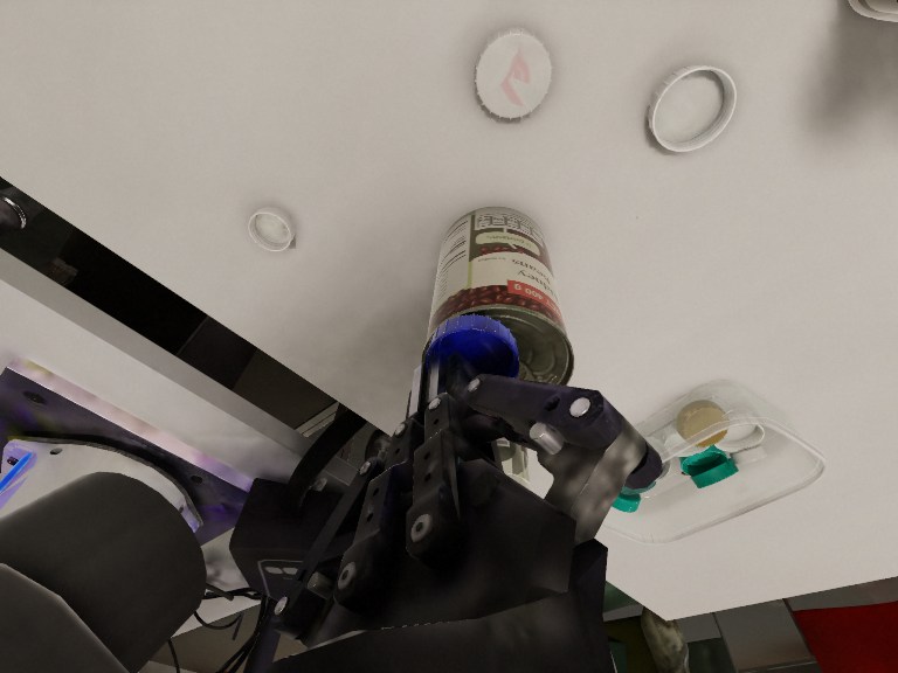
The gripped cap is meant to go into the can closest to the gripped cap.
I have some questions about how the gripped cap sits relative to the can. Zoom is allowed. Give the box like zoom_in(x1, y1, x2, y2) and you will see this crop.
zoom_in(290, 120, 670, 500)
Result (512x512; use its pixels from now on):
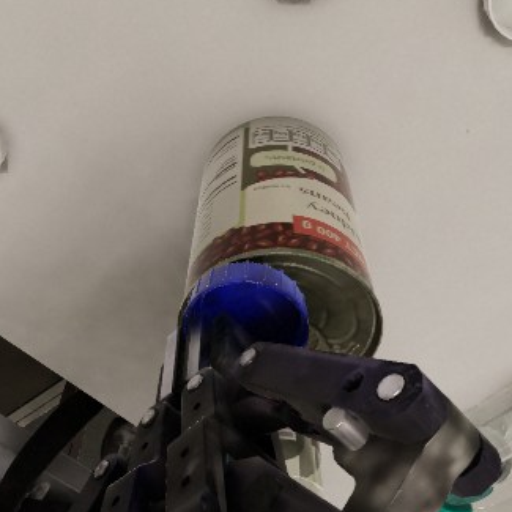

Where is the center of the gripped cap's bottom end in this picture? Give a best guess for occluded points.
(247, 308)

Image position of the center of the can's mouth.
(278, 335)

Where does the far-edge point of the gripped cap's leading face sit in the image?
(248, 352)

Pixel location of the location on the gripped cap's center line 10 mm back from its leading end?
(245, 328)

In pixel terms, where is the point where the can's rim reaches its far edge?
(277, 399)

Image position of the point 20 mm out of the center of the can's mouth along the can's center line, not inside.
(279, 375)

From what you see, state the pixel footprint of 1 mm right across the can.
2.7

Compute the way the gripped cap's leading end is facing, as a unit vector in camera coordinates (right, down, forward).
[0.10, -0.60, 0.79]

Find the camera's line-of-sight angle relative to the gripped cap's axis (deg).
39 degrees

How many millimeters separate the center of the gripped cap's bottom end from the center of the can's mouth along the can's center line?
11 mm

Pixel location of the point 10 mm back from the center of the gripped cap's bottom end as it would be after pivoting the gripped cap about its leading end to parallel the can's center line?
(246, 329)

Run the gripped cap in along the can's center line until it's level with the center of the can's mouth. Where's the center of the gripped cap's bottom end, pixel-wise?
(247, 287)

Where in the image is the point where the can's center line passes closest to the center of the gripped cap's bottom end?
(279, 357)

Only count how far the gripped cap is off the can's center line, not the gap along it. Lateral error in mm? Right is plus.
-11 mm

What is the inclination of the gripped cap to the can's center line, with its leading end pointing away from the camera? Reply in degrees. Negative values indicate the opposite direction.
3

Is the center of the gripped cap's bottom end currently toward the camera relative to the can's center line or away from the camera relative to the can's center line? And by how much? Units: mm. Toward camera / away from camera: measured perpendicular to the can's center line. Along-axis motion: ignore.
Toward, 23 mm
